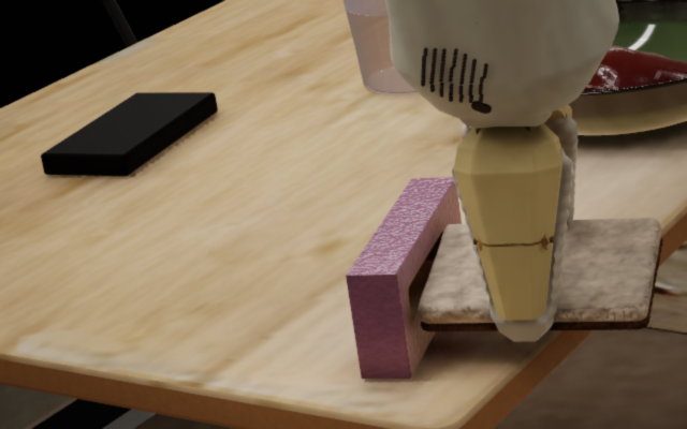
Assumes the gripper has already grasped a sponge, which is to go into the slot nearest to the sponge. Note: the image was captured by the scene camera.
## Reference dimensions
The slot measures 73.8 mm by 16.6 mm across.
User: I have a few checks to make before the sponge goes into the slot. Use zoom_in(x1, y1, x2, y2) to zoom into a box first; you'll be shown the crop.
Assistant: zoom_in(337, 79, 687, 429)
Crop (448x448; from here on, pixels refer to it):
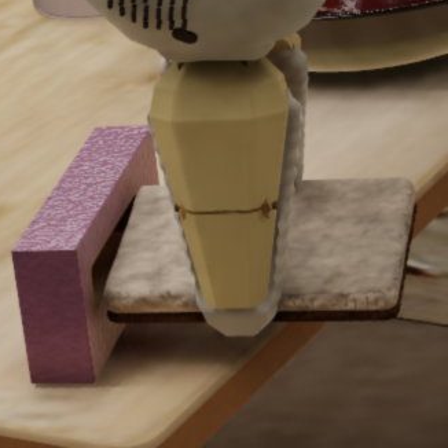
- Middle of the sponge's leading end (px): (120, 252)
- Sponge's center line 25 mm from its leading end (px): (186, 250)
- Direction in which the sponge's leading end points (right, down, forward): [-0.95, 0.03, 0.30]
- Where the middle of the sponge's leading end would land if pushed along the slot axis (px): (115, 252)
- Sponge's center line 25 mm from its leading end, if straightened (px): (186, 251)
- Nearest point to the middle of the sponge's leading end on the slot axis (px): (121, 248)
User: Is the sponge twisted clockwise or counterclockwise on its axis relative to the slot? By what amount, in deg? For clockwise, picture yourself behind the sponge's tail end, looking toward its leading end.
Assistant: 12 degrees counterclockwise
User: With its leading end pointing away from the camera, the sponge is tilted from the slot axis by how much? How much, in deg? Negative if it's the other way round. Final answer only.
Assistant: -1
